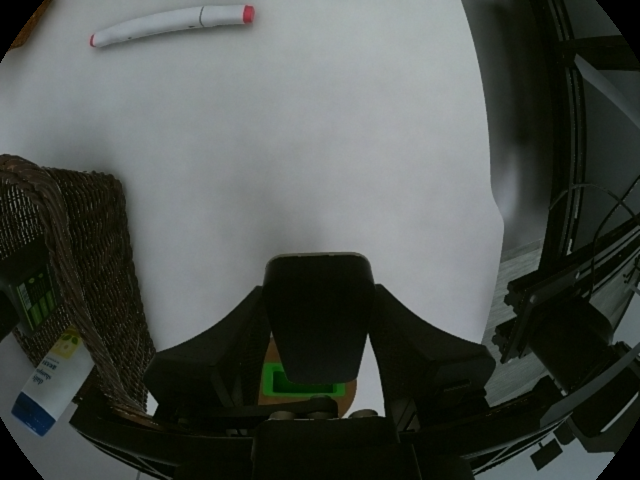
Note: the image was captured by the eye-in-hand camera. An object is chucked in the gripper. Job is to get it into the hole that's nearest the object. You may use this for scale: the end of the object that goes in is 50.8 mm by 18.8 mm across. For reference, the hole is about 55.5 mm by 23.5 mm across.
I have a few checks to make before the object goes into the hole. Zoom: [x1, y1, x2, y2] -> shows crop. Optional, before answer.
[200, 190, 420, 410]
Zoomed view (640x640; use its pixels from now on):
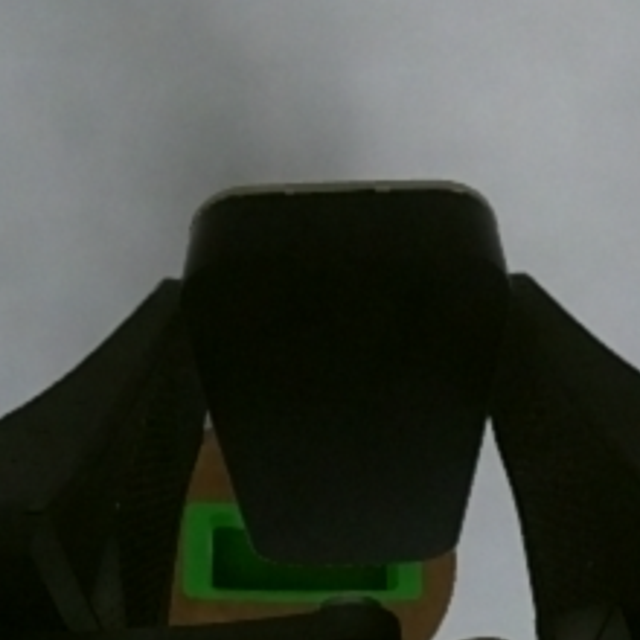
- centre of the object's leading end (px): (354, 535)
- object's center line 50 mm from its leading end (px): (351, 438)
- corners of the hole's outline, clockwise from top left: (209, 512), (395, 515), (399, 590), (206, 588)
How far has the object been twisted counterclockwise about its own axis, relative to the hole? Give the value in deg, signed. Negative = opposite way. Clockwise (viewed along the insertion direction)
-1
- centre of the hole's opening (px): (303, 553)
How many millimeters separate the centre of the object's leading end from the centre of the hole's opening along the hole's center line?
Unclear when looking along the axis: about 19 to 42 mm. A side view would help.
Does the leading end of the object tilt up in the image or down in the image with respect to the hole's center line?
down
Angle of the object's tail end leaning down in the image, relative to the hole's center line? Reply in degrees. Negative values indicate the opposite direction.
-12
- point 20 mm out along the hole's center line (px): (307, 540)
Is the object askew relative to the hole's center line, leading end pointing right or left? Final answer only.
right
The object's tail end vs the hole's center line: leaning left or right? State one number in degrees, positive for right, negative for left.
-8
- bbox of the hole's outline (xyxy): [206, 512, 399, 590]
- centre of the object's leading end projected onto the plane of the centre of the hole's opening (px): (343, 554)
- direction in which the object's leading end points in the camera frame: [0.02, 0.81, 0.58]
